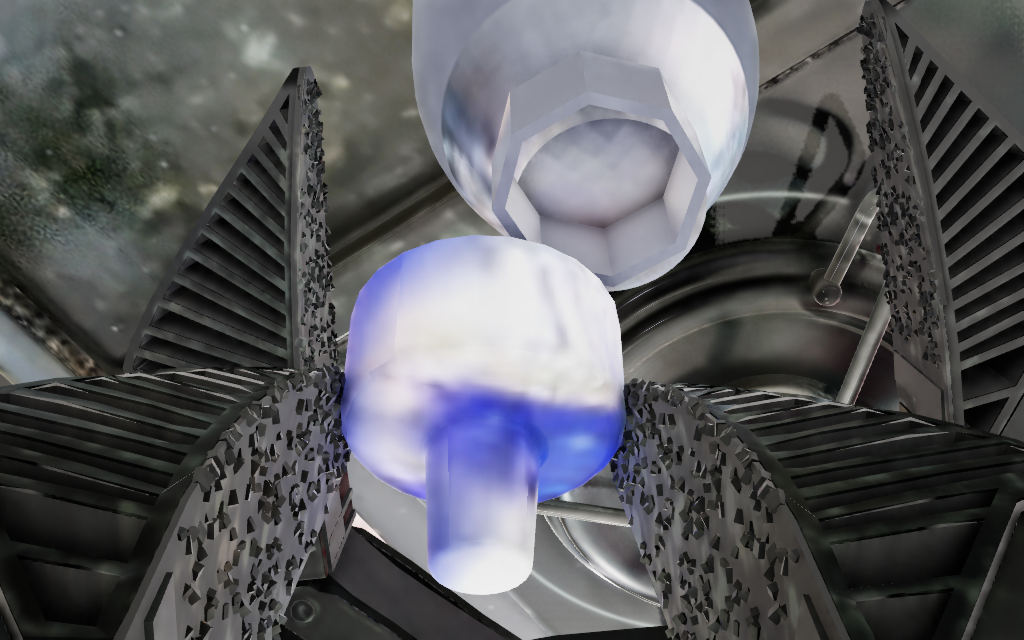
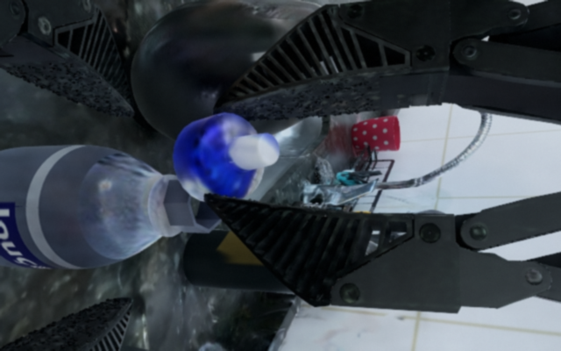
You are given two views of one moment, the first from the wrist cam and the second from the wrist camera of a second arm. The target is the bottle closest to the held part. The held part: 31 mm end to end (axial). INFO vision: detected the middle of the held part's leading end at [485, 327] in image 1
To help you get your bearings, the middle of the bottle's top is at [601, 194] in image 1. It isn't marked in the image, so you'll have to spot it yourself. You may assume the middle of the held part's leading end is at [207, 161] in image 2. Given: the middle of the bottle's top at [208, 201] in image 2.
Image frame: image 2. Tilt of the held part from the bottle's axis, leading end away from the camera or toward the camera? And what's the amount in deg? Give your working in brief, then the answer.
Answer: If it were straight, the held part would be seen about 54° from end-on
It's seen about 39° from end-on
Its back end leans 54 - 39 = 15° toward the camera, so its leading end points away from the camera
Final answer: Away, 15 degrees
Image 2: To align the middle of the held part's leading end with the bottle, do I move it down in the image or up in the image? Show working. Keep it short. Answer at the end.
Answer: Leading end at [207, 161], bottle at [208, 201]
Gap along the axis ≈ 8.0 mm
Pushed straight on, it lands at [190, 162]
Its miss has a component of 39.7 px up in the image
Scale that way ≈ 2.63 px/mm
Offset = 39.7 / 2.63 = 15.1 mm
Final answer: Down
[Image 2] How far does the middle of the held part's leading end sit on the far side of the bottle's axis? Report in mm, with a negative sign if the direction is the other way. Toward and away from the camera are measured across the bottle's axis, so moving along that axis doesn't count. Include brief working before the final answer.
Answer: Image 2: leading end at [207, 161], bottle at [208, 201]
Image 1: leading end at [485, 327], bottle at [601, 194]
Let g be the gap along the axis, d the offset away from image 2's camera, and s the offset downward in image 2
s ≈ -15.1 mm
In image 2 it looks 0.0 mm out along the axis: 0.8 g + 0.6 d + 0.03 s = 0.0
In image 1 it looks 12.3 mm out along the axis: 0.46 g - 0.89 d + 0.01 s = 12.3
Solving: g = 8.0 mm, d = -9.9 mm
Final answer: -9.9
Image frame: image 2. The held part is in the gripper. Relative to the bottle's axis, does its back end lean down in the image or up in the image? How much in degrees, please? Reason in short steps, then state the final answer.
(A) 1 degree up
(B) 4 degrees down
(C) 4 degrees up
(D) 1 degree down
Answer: Leading end at [207, 161]
30 mm back along its center line: [267, 149]
If it were straight, that would be at [282, 156]
The difference has a component of 6.2 px up in the image
At about 3.12 px/mm, that's 6.2 / 3.12 = 2.0 mm
Its back end leans asin(2.0 / 30) = 4° that way, so its leading end points down in the image
Final answer: C
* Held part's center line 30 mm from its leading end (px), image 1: [480, 562]
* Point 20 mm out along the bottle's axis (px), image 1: [617, 286]
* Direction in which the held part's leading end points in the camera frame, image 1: [0.00, -0.75, 0.66]
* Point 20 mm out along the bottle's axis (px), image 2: [252, 200]
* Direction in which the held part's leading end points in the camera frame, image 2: [-0.74, 0.10, 0.66]
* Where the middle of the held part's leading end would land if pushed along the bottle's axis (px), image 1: [485, 290]
